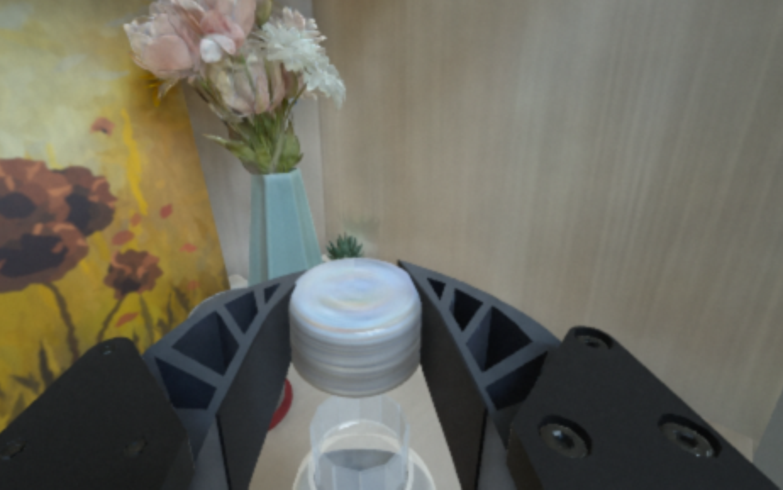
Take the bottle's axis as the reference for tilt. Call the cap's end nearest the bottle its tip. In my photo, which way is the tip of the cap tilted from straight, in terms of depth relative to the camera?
Away from the camera
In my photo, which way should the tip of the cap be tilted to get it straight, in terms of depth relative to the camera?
Toward the camera
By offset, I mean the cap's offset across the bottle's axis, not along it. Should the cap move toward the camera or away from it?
away
